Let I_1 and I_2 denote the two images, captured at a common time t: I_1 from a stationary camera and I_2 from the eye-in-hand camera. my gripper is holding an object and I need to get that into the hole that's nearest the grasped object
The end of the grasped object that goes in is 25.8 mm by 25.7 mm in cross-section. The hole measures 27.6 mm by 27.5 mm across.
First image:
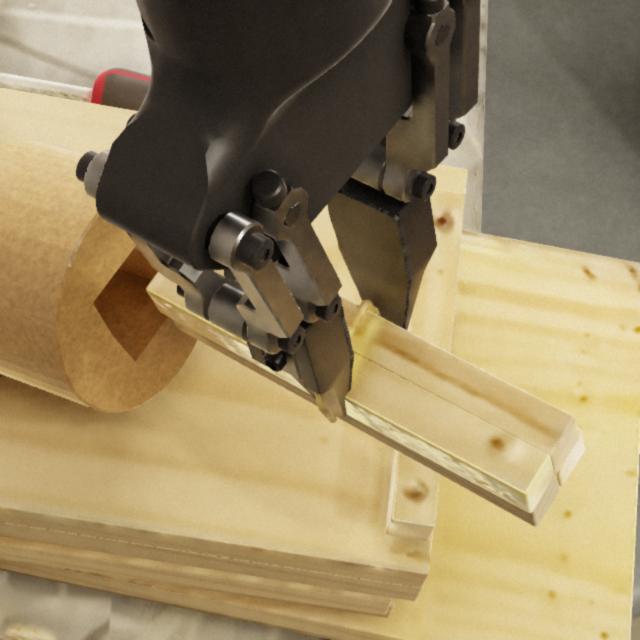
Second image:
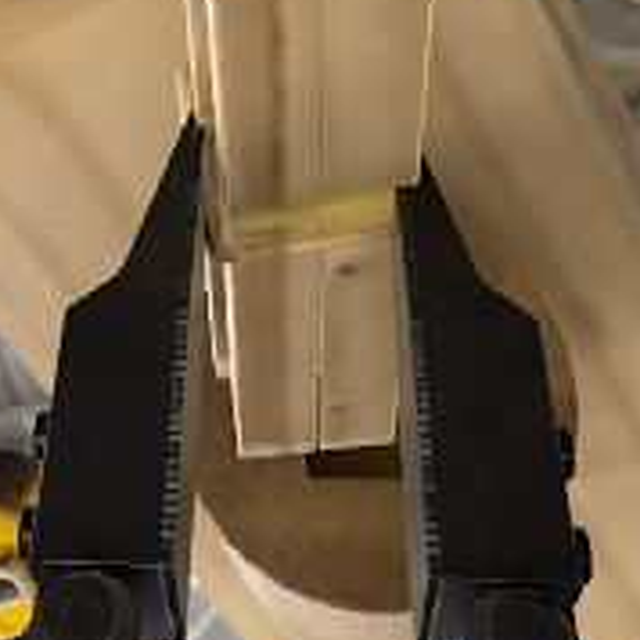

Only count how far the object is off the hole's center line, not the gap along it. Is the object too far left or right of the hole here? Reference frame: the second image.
left

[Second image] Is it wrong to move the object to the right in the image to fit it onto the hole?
No

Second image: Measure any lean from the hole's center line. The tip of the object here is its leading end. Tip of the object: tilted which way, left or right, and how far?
6.7° to the left

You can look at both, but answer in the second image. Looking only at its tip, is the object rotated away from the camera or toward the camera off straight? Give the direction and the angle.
Toward the camera, 10.2°

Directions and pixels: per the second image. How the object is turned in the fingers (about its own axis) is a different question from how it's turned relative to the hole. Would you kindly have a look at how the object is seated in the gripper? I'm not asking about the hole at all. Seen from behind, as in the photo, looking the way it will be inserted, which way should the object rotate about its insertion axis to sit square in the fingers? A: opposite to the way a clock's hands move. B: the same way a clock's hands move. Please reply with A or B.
B

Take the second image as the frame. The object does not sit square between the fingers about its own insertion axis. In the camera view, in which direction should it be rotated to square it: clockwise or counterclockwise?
Clockwise

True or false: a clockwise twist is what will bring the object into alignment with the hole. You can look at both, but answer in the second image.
True

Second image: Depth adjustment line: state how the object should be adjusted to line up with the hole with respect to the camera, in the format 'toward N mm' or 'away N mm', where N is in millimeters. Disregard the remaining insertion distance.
toward 1.7 mm

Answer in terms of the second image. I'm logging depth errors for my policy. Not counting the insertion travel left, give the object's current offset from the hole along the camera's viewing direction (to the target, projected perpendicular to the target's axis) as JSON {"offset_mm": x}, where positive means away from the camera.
{"offset_mm": 1.7}

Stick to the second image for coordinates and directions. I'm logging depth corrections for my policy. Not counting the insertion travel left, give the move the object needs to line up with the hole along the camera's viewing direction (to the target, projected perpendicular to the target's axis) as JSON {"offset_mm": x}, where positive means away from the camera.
{"offset_mm": -1.7}
